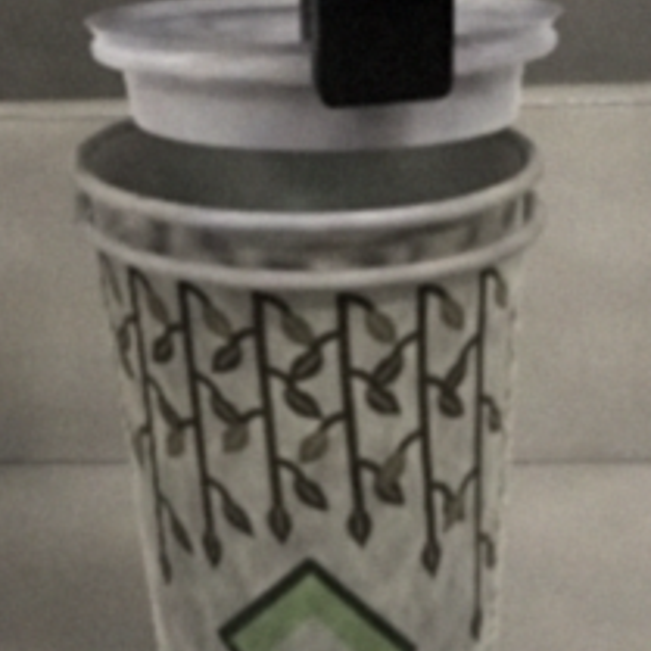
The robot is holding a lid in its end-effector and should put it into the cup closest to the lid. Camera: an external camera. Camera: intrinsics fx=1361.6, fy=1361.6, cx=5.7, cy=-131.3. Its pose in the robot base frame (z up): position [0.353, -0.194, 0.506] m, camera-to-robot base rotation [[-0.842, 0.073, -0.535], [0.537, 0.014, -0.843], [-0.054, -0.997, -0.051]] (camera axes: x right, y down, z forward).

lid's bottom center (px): (319, 114)
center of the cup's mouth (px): (299, 147)
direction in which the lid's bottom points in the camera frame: [0.05, 1.00, 0.00]
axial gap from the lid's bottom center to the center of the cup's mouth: 5 mm
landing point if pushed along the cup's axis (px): (320, 140)
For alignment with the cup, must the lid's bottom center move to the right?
no
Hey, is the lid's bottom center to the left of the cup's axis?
no
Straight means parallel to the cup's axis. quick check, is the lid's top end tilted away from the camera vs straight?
yes
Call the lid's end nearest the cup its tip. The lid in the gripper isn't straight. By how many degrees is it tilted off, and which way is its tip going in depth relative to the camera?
3.2°, tip toward the camera
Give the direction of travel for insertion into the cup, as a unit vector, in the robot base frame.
[0.00, 0.00, -1.00]
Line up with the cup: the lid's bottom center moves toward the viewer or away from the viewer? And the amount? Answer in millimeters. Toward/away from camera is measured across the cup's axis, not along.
Hard to tell from this view: somewhere between 12 mm toward and 1 mm toward. I'd look again from closer, or from another side.
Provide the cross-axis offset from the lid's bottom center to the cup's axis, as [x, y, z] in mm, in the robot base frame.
[6.9, 1.0, 0.0]
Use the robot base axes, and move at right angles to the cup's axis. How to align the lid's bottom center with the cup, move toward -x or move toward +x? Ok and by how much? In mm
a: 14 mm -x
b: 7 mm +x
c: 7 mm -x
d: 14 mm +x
b
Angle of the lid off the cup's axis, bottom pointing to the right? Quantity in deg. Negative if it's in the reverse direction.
0.5
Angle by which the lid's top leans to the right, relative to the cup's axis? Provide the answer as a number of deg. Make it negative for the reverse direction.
-0.5
